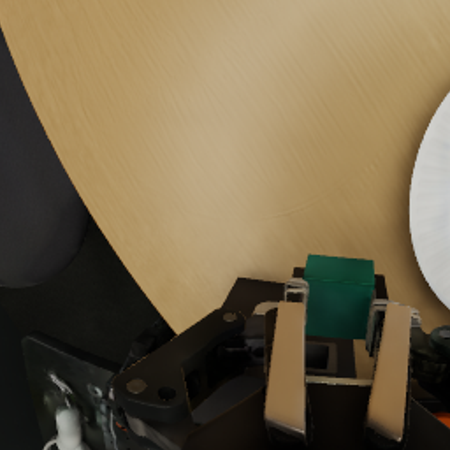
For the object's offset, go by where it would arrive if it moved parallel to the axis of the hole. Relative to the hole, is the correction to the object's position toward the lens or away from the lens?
Away from the lens
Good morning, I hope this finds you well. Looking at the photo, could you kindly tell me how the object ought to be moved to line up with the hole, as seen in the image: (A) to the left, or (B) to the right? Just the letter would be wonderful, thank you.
A
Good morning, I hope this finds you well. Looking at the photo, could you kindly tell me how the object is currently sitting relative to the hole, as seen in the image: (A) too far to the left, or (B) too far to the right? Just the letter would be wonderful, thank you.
B
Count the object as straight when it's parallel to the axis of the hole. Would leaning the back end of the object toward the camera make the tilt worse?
Yes
